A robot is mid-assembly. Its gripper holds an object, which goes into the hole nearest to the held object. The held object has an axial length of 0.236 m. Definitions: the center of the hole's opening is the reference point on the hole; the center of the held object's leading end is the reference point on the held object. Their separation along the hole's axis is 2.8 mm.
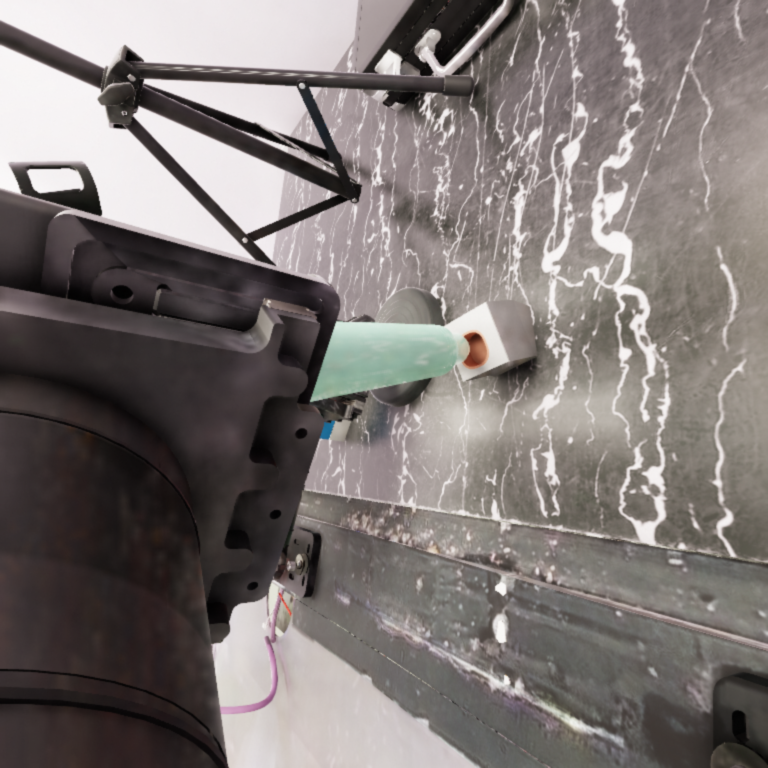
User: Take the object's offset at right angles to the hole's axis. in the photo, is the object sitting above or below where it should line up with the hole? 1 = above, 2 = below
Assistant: 1

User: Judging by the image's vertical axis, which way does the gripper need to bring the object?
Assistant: Down

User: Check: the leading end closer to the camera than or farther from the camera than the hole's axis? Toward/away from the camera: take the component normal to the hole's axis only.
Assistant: farther

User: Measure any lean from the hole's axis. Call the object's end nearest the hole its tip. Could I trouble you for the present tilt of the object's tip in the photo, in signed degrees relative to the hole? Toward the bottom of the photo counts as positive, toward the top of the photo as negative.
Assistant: +2°

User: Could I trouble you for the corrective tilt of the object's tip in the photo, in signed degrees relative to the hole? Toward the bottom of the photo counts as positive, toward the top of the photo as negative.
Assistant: -2°

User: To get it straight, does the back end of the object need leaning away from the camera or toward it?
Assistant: Away from the camera

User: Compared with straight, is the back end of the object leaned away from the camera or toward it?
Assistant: Toward the camera
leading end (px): [459, 348]
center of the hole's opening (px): [472, 349]
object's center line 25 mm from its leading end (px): [442, 350]
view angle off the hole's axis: 36 degrees
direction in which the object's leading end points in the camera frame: [0.55, -0.10, 0.83]
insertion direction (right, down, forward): [0.72, -0.15, 0.68]
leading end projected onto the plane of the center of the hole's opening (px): [461, 348]
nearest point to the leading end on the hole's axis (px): [469, 350]
